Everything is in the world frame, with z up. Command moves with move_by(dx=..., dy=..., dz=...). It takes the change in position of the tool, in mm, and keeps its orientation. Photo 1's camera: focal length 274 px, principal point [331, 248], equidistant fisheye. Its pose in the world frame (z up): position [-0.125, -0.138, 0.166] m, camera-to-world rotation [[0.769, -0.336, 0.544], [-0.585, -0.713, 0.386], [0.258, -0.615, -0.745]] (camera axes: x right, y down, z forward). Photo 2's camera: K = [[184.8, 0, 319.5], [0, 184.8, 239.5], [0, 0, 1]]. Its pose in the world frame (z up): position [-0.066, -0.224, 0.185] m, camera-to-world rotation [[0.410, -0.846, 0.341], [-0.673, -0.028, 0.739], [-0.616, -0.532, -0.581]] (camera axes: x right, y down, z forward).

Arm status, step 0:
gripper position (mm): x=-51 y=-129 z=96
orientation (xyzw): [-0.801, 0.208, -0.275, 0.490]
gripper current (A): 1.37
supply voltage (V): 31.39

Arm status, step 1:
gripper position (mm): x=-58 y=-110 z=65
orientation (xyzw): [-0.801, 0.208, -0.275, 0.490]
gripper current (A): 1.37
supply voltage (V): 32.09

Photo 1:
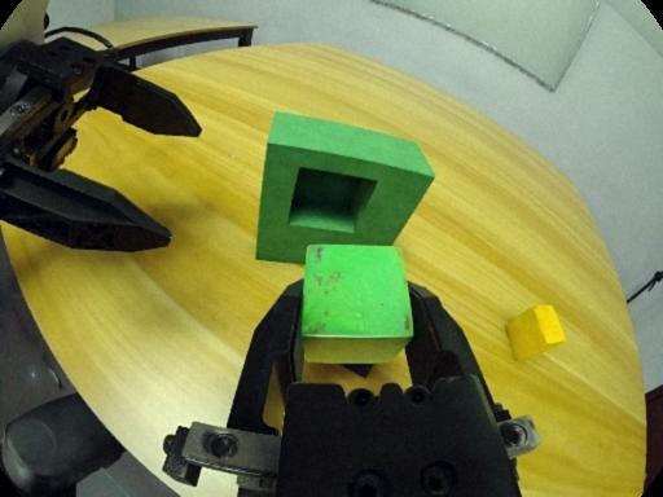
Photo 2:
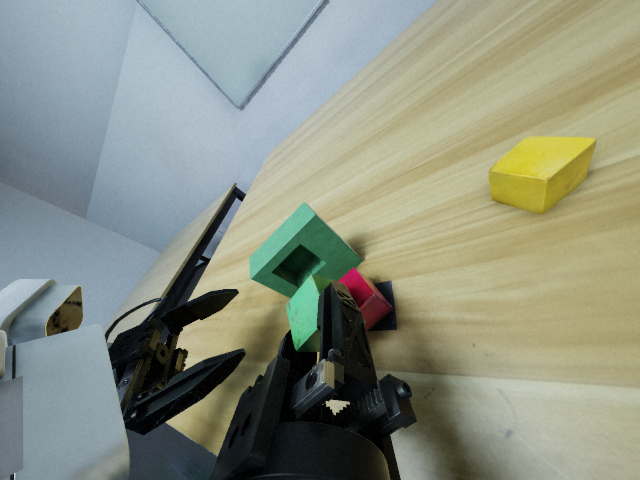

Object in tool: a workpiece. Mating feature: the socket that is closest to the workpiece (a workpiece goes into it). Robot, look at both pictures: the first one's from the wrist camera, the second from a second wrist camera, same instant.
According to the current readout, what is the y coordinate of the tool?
-110
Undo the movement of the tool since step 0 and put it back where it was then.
move_by(dx=7, dy=-19, dz=31)
